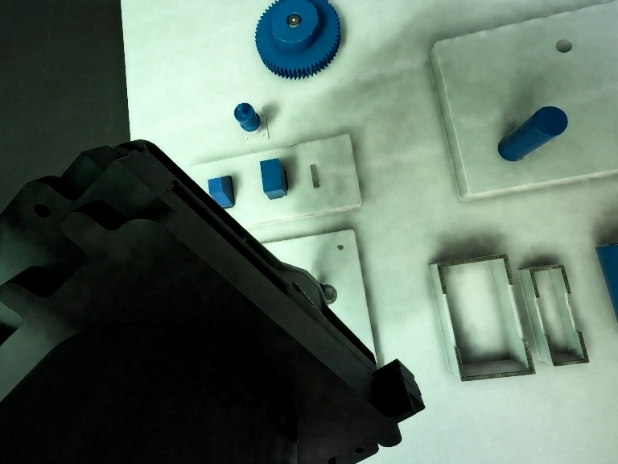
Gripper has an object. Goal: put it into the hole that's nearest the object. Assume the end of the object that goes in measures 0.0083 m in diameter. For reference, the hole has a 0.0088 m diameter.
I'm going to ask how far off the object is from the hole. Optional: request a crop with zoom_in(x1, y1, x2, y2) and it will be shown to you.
zoom_in(270, 240, 370, 340)
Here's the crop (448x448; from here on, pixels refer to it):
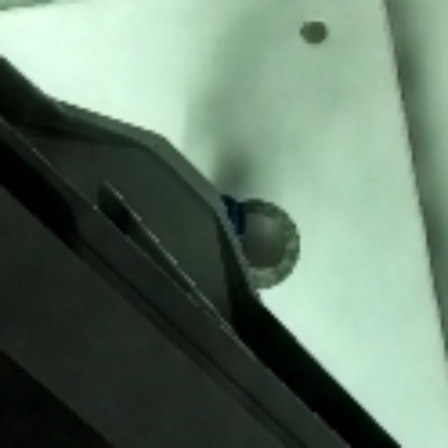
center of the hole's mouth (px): (255, 245)
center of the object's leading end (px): (220, 222)
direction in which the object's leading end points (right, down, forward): [0.44, 0.17, 0.88]
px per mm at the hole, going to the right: 7.0
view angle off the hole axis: 6°
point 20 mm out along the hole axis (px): (244, 258)
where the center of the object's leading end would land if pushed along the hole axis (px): (223, 220)

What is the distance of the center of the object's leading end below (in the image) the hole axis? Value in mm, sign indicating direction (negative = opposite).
-3.4

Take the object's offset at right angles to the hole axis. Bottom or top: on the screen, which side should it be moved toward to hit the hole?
bottom
